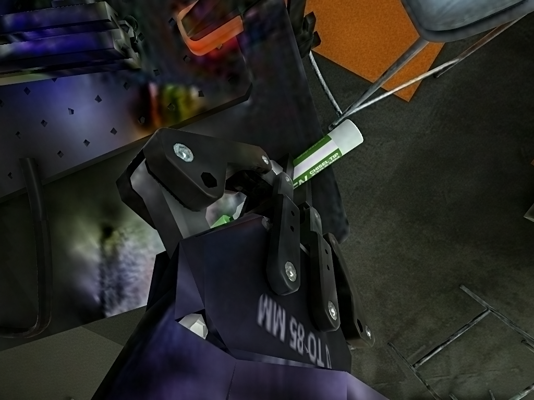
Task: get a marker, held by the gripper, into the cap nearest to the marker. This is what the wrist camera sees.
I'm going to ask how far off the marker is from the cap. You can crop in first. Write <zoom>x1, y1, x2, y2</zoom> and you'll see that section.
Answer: <zoom>190, 180, 290, 280</zoom>
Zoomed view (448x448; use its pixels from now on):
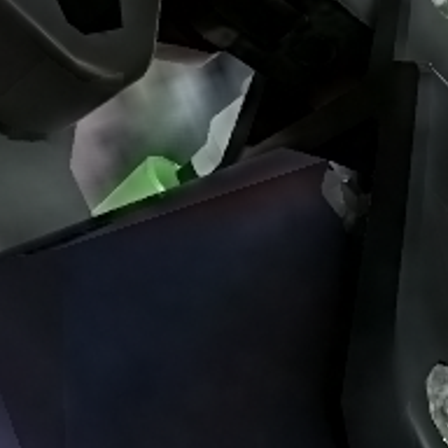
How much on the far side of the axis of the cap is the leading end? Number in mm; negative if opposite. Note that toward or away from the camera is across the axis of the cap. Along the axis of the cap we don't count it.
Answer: -5.1
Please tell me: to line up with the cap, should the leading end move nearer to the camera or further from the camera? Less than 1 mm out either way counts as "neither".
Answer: further
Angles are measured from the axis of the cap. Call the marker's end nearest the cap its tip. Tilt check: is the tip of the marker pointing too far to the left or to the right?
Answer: left
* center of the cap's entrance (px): [181, 187]
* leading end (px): [184, 181]
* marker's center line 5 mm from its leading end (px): [203, 166]
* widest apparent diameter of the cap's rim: 70 px
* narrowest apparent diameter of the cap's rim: 26 px
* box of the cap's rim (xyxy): [154, 162, 207, 213]
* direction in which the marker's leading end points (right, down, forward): [-0.78, 0.56, 0.29]
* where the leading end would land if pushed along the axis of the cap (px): [172, 193]
